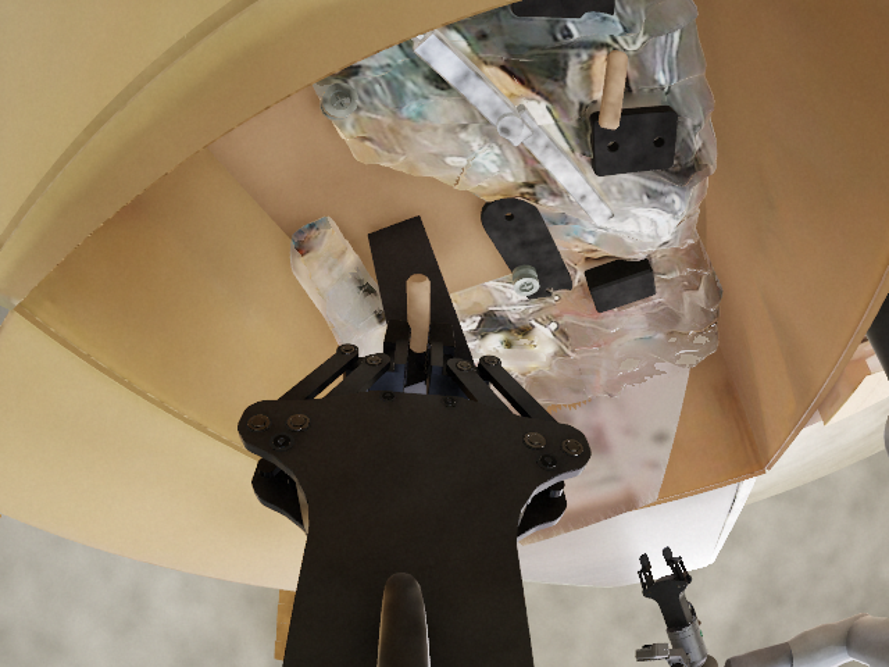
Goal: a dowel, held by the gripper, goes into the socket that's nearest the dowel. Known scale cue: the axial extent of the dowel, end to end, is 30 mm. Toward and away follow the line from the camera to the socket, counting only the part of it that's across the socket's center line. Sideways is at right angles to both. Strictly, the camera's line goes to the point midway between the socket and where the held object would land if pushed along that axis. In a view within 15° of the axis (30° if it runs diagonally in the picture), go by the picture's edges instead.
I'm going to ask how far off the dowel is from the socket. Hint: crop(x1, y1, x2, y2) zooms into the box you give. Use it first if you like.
crop(330, 260, 470, 400)
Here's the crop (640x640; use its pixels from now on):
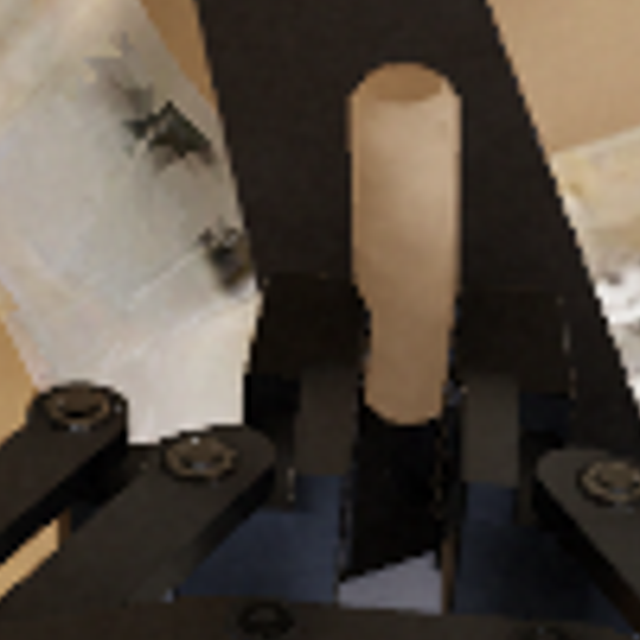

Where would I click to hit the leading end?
(408, 400)

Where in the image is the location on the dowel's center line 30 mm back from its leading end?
(403, 83)

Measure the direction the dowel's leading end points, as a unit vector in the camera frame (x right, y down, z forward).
[-0.02, 0.80, 0.60]

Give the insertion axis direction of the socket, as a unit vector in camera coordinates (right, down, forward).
[0.23, 0.58, 0.78]

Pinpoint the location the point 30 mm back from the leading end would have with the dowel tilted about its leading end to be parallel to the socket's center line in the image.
(293, 166)

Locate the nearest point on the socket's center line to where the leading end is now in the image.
(408, 405)

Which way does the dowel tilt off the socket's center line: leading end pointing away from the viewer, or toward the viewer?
toward

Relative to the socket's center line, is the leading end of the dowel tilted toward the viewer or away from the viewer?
toward

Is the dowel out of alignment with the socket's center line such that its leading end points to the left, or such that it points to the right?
left

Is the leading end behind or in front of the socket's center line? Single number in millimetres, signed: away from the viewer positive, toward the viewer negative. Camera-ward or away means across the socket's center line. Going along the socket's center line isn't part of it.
0
